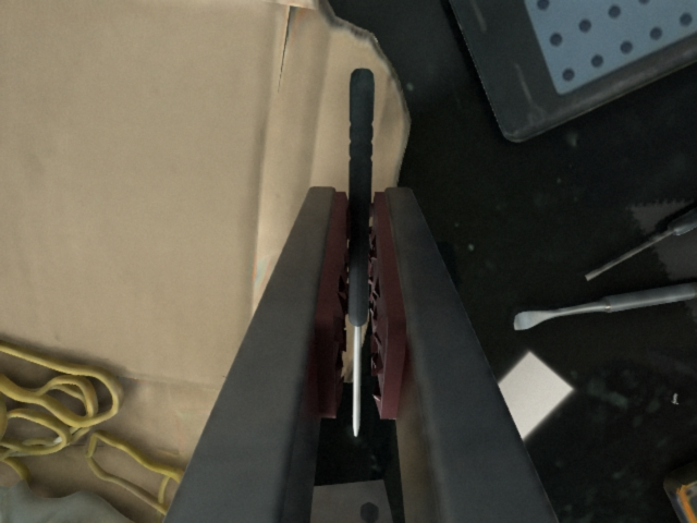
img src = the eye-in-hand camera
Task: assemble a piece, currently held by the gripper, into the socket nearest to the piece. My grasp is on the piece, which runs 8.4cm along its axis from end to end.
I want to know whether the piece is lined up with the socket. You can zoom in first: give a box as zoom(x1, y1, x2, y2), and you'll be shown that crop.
zoom(230, 293, 460, 523)
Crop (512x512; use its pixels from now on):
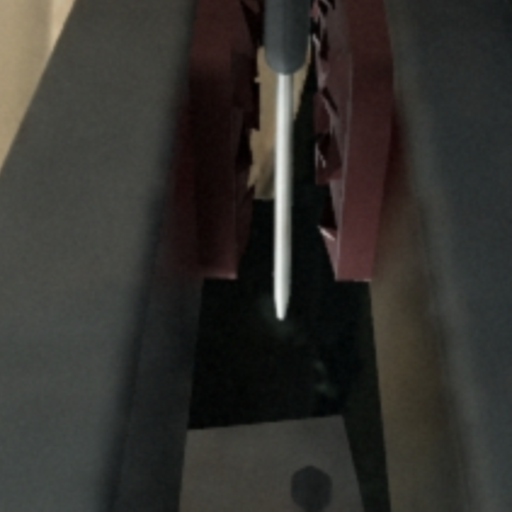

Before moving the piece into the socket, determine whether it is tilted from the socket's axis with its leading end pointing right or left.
right

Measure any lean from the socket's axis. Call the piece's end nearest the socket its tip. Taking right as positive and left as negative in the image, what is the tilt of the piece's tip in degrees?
4°

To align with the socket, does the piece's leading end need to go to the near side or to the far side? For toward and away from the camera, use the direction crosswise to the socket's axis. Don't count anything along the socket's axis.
near side

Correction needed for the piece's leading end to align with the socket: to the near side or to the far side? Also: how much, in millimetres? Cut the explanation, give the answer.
near side, 3.5 mm

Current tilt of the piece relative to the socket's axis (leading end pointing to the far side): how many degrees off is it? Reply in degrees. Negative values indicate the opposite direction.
-6

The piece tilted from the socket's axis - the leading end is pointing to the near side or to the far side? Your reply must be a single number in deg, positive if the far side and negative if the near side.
-6

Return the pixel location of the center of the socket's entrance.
[311, 488]

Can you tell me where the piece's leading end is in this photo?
[281, 316]

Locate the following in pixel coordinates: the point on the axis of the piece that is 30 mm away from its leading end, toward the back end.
[284, 84]

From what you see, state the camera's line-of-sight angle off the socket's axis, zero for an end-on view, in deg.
30°

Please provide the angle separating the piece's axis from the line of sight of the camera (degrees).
46°

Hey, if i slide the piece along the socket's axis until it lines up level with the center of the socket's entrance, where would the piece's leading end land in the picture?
[268, 451]

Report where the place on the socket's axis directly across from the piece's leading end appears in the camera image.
[329, 351]

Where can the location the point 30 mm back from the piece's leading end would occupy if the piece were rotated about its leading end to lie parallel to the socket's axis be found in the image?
[300, 104]
